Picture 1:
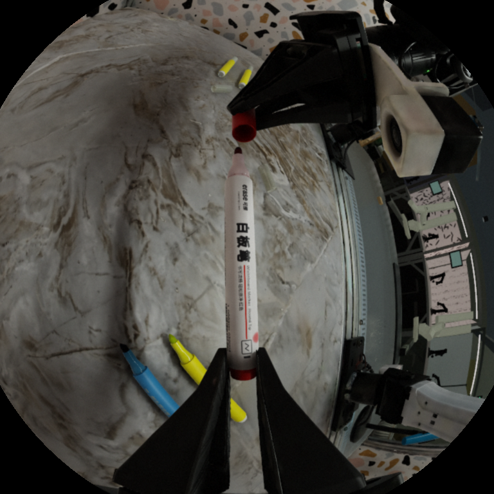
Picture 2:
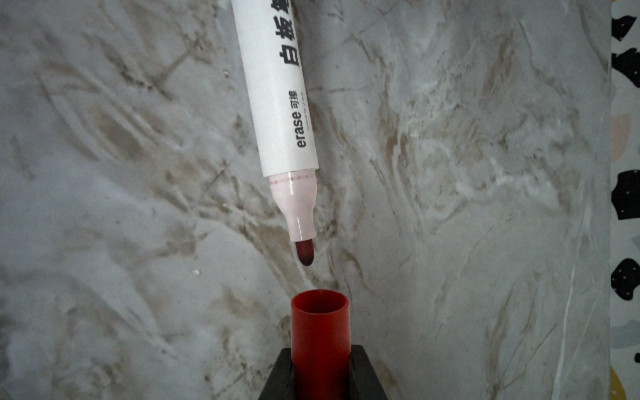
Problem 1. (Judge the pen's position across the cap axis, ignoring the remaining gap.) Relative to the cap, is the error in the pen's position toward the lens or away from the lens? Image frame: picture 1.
Away from the lens
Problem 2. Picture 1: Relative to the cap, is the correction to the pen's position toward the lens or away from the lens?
Toward the lens
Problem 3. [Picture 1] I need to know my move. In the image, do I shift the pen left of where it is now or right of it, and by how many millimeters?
Right of it, 4.0 mm
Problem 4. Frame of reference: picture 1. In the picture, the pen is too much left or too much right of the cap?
Too much left
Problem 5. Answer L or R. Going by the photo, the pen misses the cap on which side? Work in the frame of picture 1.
L
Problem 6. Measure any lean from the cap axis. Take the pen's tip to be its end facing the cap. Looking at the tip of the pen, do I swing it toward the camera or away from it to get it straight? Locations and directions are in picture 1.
Away
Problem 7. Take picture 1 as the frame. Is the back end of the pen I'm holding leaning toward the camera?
No.
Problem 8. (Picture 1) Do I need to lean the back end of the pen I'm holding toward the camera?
Yes.
